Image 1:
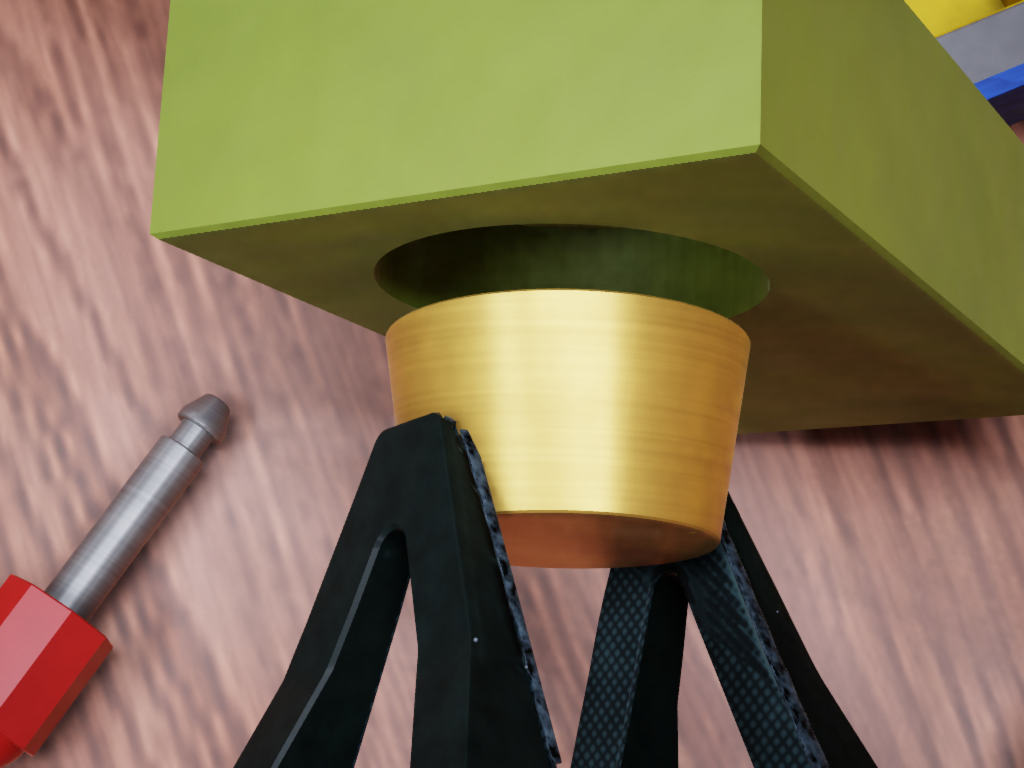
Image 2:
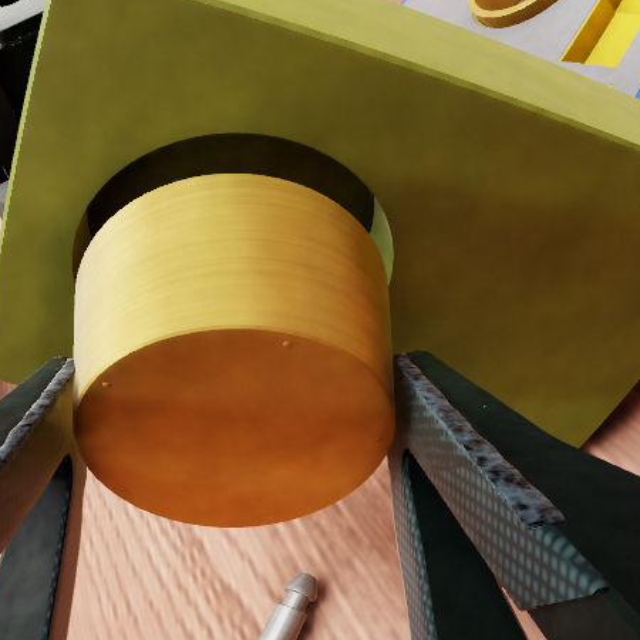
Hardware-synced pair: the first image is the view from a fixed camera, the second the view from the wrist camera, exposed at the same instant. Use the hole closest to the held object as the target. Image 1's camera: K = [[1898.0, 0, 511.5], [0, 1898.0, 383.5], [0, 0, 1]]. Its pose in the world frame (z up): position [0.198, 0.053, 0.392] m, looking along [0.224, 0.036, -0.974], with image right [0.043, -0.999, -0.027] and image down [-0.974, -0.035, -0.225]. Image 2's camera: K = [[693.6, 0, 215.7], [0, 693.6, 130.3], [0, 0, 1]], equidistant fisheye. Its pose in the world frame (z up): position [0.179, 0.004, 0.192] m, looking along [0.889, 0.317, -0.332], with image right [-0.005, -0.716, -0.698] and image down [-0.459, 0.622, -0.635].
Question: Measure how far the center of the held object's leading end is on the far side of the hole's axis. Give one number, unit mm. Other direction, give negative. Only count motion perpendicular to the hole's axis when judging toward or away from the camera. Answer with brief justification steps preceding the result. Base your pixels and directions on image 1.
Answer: Image 1: leading end at (567, 343), hole at (571, 284)
Image 2: leading end at (232, 309), hole at (233, 276)
Let g be the gap along the axis, d the offset away from image 1's camera, and s the offset to the right in image 1
s ≈ -0.2 mm
In image 1 it looks 8.2 mm out along the axis: 0.96 g + 0.28 d = 8.2
In image 2 it looks -0.4 mm across the axis (right is positive): 0.66 d + 0.75 s = -0.4
Solving: g = 8.7 mm, d = -0.4 mm
Answer: -0.4
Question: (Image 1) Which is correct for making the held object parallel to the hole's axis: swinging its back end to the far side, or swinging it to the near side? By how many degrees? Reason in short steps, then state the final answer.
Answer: If it were straight, the held object would be seen about 76° from end-on
It's seen about 74° from end-on
Its back end leans 76 - 74 = 2° to the near side, so its leading end points to the far side
Answer: far side, 2 degrees
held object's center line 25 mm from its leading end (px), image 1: (564, 519)
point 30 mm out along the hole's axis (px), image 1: (563, 495)
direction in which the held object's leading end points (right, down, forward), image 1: [0.02, -0.97, 0.26]
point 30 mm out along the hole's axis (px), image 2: (238, 412)
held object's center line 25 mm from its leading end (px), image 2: (234, 427)
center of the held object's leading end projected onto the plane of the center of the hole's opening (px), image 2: (230, 276)
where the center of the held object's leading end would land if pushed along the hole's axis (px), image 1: (569, 283)
